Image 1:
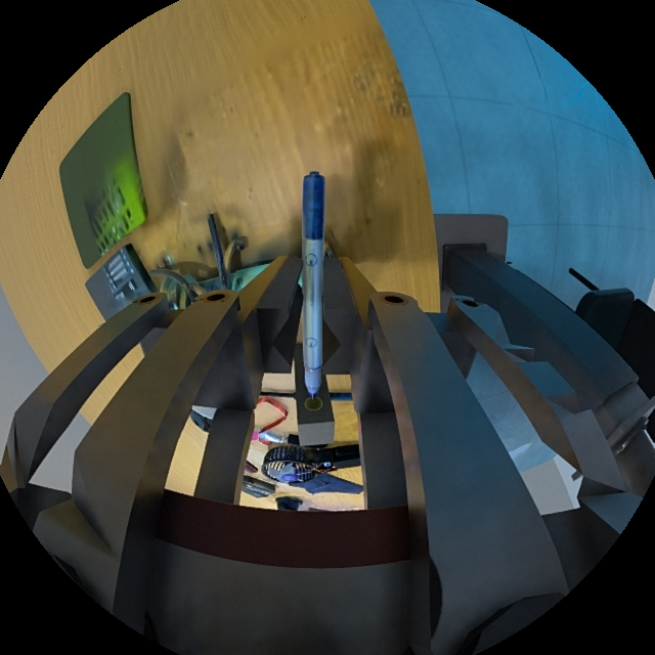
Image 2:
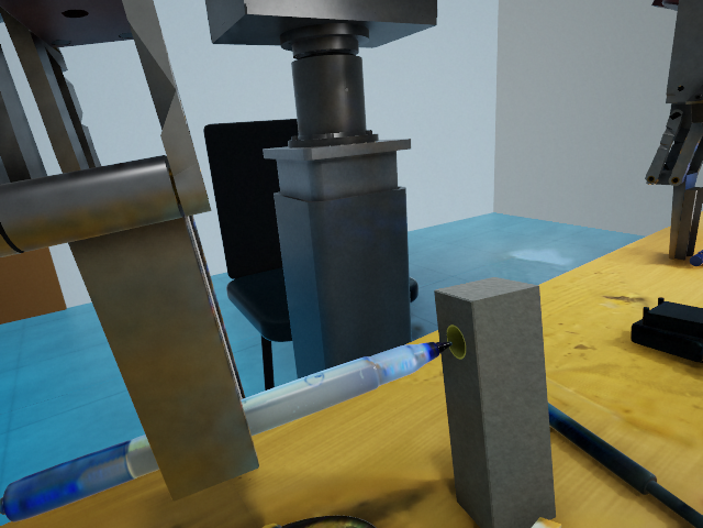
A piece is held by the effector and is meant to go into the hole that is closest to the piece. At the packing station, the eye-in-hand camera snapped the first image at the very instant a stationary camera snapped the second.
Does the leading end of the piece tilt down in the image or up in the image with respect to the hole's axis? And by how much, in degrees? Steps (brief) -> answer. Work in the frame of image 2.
Leading end at (451, 343)
50 mm back along its center line: (302, 397)
If it were straight, that would be at (299, 383)
The difference has a component of 14.7 px down in the image
At about 3.61 px/mm, that's 14.7 / 3.61 = 4.1 mm
Its rear end leans asin(4.1 / 50) = 5° that way, so its leading end points up in the image
=> up, 5°

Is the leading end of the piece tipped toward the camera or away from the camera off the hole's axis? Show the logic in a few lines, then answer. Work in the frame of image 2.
If it were straight, the piece would be seen about 62° from end-on
It's seen about 65° from end-on
Its rear end leans 65 - 62 = 3° away from the camera, so its leading end points toward the camera
=> toward
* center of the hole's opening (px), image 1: (313, 403)
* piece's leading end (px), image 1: (313, 401)
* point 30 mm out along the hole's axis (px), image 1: (312, 367)
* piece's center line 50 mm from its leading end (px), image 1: (313, 329)
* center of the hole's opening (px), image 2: (455, 341)
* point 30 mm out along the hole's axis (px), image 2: (369, 364)
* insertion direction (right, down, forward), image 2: [0.94, -0.17, 0.31]
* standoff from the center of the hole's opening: 1.6 mm
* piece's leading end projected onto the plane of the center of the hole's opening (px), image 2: (456, 341)
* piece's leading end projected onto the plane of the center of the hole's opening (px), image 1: (313, 403)
